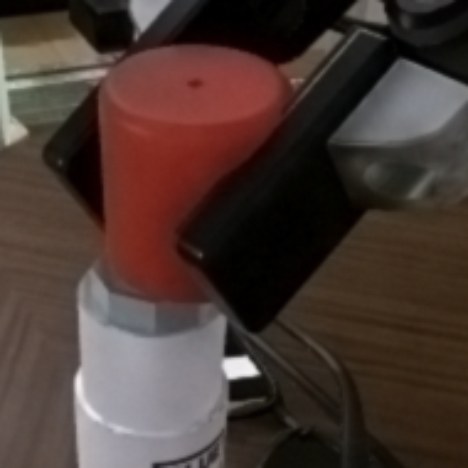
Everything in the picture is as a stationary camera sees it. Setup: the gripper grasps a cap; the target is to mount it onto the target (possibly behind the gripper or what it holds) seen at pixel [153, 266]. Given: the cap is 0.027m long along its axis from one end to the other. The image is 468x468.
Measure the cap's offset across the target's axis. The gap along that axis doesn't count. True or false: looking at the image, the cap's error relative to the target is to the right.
True

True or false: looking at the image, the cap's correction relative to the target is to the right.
False

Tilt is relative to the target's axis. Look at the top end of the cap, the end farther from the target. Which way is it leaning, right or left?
Left

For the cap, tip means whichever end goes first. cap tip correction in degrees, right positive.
-2

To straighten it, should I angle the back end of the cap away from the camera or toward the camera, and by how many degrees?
Away from the camera, 2 degrees

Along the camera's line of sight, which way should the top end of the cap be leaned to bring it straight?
Away from the camera

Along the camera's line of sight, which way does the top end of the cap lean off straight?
Toward the camera
